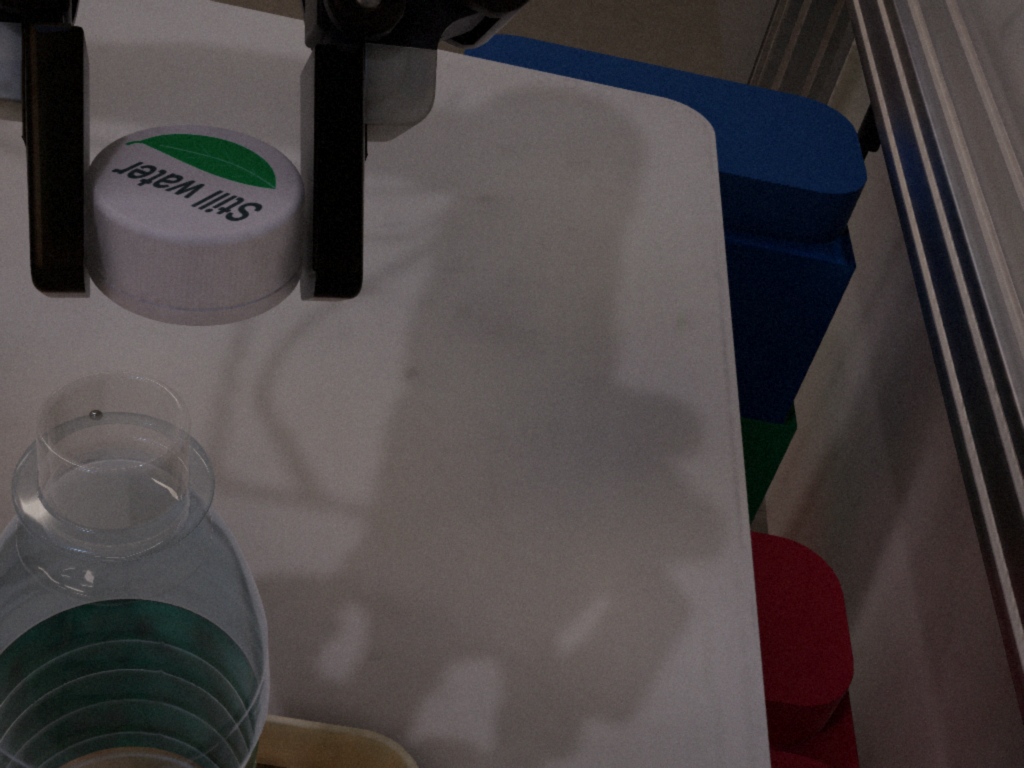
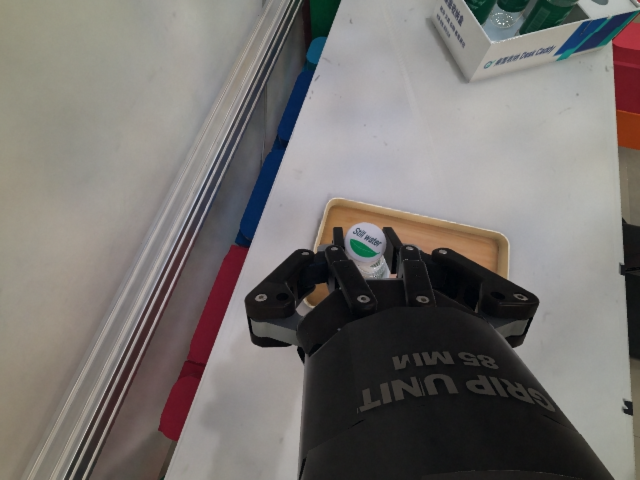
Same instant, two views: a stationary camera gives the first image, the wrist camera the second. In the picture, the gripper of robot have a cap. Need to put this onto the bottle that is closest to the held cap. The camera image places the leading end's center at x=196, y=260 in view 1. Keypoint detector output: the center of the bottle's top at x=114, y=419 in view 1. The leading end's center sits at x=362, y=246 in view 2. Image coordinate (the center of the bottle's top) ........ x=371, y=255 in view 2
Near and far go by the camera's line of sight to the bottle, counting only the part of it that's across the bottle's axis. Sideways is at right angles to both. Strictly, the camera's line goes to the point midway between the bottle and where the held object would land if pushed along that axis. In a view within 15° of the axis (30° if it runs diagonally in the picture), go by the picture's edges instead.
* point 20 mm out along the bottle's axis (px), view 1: x=112, y=331
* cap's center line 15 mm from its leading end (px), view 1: x=197, y=179
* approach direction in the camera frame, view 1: [-0.19, 0.72, 0.66]
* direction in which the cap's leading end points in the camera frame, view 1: [-0.17, 0.74, 0.65]
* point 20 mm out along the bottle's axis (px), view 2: x=375, y=250
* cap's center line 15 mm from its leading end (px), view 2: x=365, y=242
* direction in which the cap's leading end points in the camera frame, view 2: [0.02, 0.27, 0.96]
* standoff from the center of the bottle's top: 34.1 mm
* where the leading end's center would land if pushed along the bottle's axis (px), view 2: x=358, y=256
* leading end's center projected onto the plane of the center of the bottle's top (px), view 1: x=190, y=414
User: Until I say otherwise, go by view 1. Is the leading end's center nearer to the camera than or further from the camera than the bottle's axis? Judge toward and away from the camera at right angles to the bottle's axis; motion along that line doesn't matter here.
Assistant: further
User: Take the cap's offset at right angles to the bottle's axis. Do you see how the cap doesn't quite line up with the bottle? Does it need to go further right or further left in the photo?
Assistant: It needs to go further left.
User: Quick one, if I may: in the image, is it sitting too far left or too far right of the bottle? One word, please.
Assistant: right
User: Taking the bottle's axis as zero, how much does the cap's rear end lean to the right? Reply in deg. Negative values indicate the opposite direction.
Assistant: -1
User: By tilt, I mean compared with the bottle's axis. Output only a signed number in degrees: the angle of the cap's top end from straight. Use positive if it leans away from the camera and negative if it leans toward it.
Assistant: 2
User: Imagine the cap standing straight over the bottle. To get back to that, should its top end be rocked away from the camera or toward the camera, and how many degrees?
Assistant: Toward the camera, 2 degrees.
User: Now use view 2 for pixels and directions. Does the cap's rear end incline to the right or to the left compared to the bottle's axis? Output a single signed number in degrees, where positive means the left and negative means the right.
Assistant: -1
